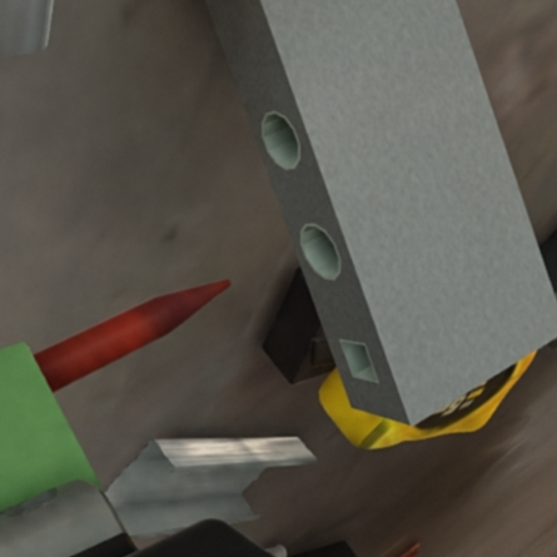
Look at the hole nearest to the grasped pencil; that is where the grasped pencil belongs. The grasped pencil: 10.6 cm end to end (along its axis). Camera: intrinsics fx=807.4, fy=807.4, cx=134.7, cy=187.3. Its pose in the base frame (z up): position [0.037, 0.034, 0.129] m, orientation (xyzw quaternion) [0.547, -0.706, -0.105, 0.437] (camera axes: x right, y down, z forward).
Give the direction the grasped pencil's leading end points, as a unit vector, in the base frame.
[-0.22, -0.97, -0.11]
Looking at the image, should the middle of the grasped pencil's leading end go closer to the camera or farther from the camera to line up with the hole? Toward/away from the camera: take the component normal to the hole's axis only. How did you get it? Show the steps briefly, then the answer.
Leading end at (229, 281), hole at (319, 251)
Gap along the axis ≈ 19.6 mm
Pushed straight in, it lands at (309, 244)
Its miss has a component of 6.2 px farther from the camera
Scale that way ≈ 2.6 px/mm
Offset = 6.2 / 2.6 = 2.4 mm
Answer: closer
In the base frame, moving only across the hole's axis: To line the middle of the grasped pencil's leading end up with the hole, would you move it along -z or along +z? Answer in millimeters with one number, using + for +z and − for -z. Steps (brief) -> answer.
Move down in the image ≈ 2.3 mm, along [-0.50, 0.02, 0.87]
Move farther from the camera ≈ -2.4 mm, along [-0.87, 0.04, -0.50]
z: 2.3 × 0.87 + -2.4 × -0.5 = 3.2 mm
Answer: 3.2
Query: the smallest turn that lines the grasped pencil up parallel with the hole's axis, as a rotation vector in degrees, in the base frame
[-7, 0, 10]
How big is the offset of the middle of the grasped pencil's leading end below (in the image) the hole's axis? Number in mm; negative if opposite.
-2.3
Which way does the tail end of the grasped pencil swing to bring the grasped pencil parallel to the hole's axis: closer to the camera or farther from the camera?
farther
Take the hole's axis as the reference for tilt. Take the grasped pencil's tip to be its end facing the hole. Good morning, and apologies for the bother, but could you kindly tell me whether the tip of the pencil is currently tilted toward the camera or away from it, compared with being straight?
Away
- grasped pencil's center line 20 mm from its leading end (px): (150, 320)
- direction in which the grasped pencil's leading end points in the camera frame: [0.78, -0.29, 0.55]
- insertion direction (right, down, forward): [0.86, -0.35, 0.37]
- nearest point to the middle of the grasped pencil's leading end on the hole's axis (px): (239, 290)
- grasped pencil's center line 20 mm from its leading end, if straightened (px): (141, 323)
